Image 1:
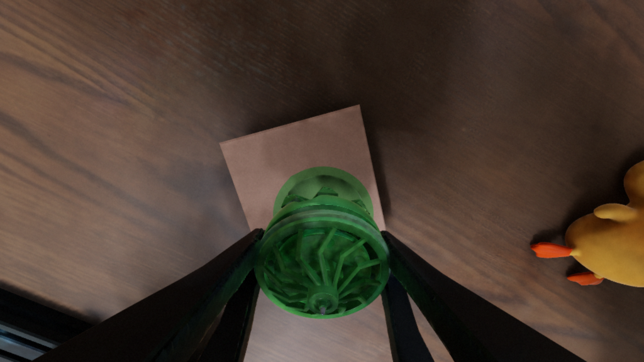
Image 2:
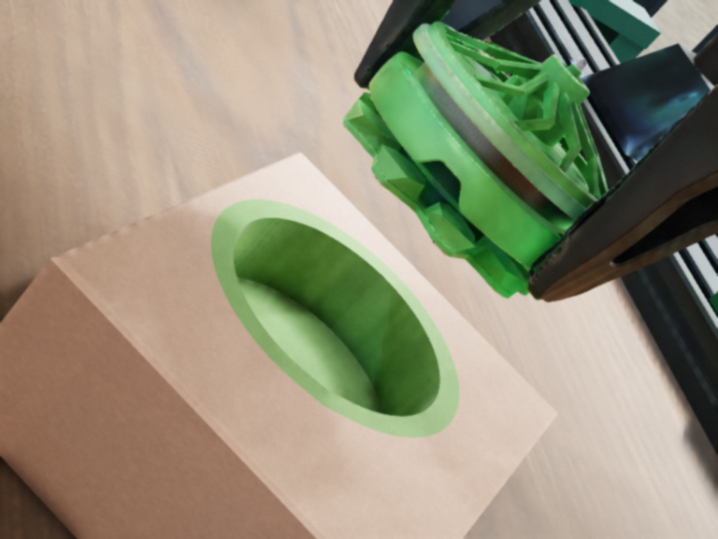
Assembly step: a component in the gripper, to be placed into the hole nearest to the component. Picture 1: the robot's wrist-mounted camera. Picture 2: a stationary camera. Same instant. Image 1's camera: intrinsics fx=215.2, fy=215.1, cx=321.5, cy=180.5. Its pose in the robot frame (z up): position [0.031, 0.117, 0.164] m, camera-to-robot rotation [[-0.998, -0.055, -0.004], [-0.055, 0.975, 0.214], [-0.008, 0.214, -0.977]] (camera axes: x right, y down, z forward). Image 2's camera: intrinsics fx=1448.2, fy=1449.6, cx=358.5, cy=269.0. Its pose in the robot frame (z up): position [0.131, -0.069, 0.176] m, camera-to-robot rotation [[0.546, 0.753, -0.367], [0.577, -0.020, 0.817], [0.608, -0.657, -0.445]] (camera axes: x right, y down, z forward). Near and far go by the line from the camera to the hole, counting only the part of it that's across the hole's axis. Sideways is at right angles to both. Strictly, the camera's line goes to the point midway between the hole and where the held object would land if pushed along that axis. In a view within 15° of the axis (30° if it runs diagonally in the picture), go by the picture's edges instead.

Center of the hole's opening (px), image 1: (323, 215)
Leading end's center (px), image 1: (322, 234)
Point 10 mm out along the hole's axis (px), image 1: (322, 222)
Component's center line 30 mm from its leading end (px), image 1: (322, 289)
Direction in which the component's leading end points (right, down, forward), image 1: [0.00, -0.41, 0.91]
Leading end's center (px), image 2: (434, 204)
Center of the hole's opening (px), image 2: (339, 313)
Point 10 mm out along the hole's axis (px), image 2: (370, 281)
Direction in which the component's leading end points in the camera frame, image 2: [-0.70, 0.66, 0.27]
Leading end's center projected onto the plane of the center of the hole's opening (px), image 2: (329, 316)
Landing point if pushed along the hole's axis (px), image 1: (322, 209)
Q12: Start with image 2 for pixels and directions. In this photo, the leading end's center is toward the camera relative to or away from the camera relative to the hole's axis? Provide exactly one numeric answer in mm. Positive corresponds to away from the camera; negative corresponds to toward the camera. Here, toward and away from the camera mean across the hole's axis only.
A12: -3.8
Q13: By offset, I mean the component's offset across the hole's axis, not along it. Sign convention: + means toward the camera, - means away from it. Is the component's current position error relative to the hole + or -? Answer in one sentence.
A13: The error is +.
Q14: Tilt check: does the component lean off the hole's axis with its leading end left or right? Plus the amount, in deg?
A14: Left, 3.5 deg
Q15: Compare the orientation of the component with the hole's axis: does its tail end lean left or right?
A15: Right
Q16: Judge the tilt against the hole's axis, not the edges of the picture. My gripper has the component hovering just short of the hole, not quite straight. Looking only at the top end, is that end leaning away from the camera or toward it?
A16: Away from the camera.
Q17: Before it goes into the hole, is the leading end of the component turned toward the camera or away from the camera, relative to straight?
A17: toward
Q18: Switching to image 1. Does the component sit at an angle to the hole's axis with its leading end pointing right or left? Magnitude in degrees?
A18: Left, 0.6 deg
